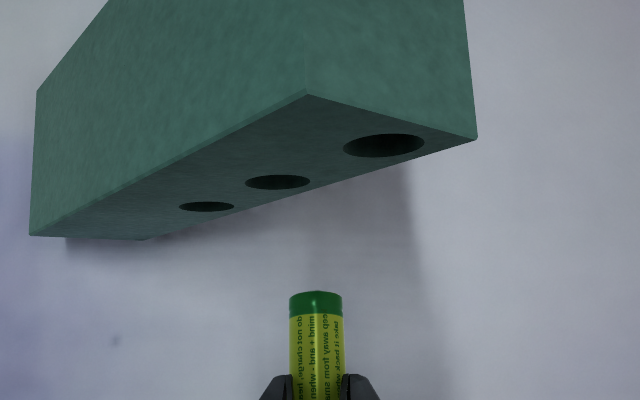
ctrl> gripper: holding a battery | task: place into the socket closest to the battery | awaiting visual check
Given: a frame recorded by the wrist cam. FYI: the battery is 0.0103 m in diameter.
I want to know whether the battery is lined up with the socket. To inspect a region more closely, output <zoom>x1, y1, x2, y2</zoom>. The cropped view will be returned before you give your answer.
<zoom>120, 70, 450, 400</zoom>
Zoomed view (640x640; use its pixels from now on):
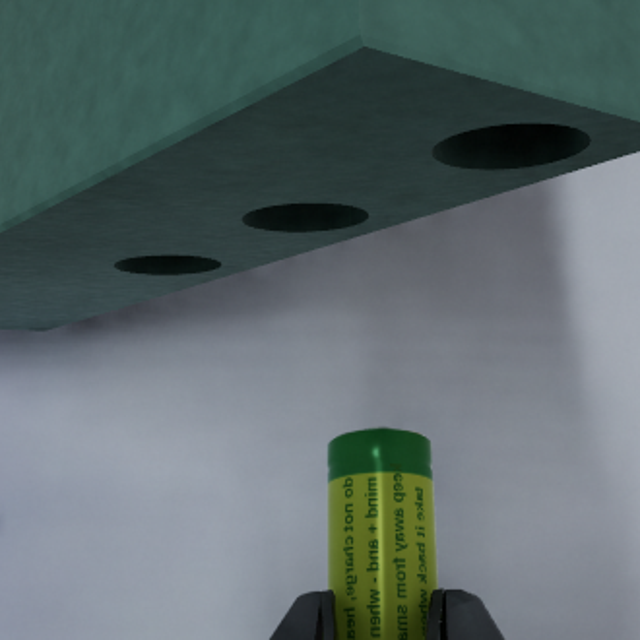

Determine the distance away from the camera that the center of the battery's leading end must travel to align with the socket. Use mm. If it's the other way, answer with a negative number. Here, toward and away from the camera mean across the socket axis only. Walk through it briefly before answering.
Leading end at (378, 430), socket at (305, 218)
Gap along the axis ≈ 21.8 mm
Pushed straight in, it lands at (369, 215)
Its miss has a component of 0.8 px nearer to the camera
Scale that way ≈ 2.22 px/mm
Offset = 0.8 / 2.22 = 0.4 mm
Final answer: +0.4

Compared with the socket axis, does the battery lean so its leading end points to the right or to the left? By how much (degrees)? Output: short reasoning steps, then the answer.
Leading end at (378, 430)
10 mm back along its center line: (381, 533)
If it were straight, that would be at (383, 534)
The difference has a component of 2.9 px to the left
At about 10.45 px/mm, that's 2.9 / 10.45 = 0.3 mm
Its tail end leans asin(0.3 / 10) = 2° that way, so its leading end points to the right
Final answer: 2° right

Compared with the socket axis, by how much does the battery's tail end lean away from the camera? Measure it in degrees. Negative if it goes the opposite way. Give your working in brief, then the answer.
If it were straight, the battery would be seen about 88° from end-on
It's seen about 75° from end-on
Its tail end leans 88 - 75 = 13° nearer to the camera, so its leading end points further from the camera
Final answer: -13

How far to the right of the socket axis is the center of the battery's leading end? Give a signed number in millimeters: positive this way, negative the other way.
+6.5

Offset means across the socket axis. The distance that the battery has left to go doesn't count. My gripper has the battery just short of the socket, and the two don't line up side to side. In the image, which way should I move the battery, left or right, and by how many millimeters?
Left, 6.5 mm

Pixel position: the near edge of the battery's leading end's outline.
(380, 415)

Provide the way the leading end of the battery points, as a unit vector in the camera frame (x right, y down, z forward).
[-0.03, -0.91, 0.42]

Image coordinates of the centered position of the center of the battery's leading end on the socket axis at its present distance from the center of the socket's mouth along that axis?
(312, 433)
